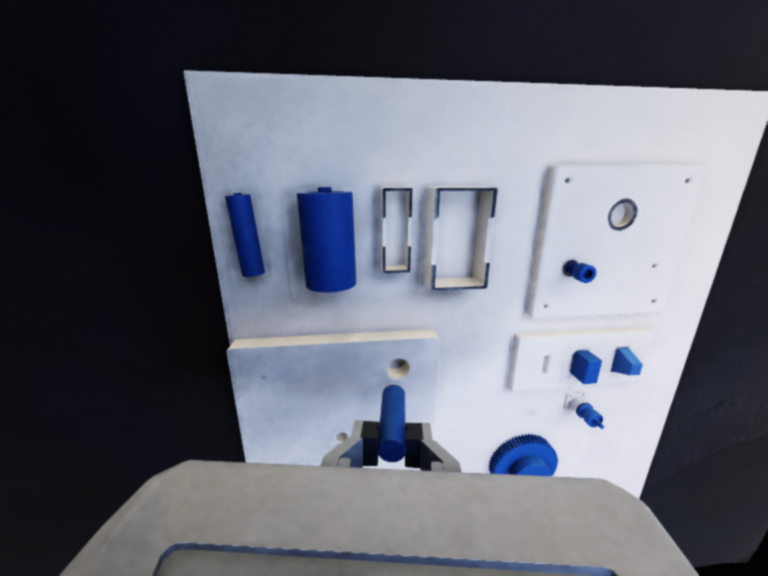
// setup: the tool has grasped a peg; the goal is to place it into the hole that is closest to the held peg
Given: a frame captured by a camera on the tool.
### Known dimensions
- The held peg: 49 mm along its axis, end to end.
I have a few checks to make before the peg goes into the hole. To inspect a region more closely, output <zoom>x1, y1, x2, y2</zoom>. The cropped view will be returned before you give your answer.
<zoom>340, 350, 480, 490</zoom>
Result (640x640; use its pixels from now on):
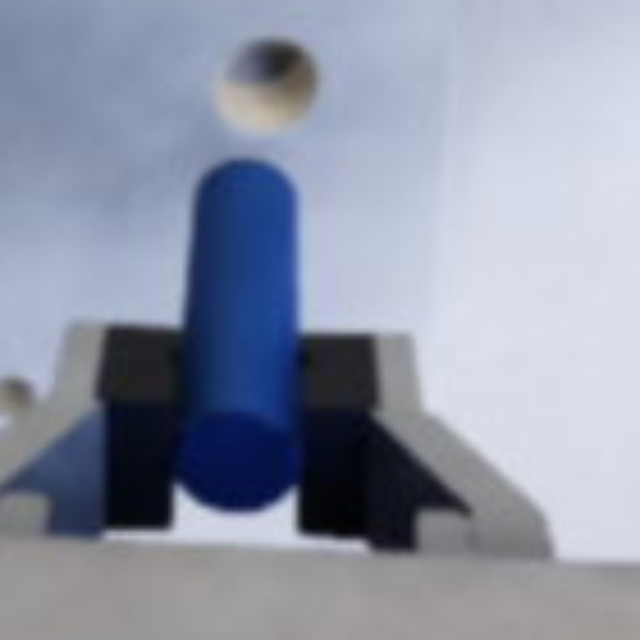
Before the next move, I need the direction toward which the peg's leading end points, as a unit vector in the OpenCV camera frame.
[0.05, -0.33, 0.94]
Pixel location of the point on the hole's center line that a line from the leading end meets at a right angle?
(288, 166)
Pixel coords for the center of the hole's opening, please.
(265, 86)
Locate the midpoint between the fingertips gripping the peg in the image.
(239, 367)
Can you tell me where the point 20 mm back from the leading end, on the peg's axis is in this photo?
(242, 294)
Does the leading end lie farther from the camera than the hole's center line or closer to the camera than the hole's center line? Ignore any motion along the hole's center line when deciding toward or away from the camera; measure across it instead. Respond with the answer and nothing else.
Farther
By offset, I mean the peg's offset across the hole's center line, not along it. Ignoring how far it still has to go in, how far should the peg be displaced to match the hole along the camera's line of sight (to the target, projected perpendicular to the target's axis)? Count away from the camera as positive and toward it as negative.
-4.1 mm
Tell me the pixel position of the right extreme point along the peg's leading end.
(297, 193)
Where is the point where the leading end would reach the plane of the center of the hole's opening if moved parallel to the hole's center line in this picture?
(226, 118)
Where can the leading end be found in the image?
(245, 201)
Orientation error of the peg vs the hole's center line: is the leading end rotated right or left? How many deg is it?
10° right
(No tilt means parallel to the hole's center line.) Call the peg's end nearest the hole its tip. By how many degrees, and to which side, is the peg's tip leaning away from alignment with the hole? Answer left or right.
10 degrees, right
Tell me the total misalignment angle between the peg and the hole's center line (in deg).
10
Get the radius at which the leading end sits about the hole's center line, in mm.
8.5
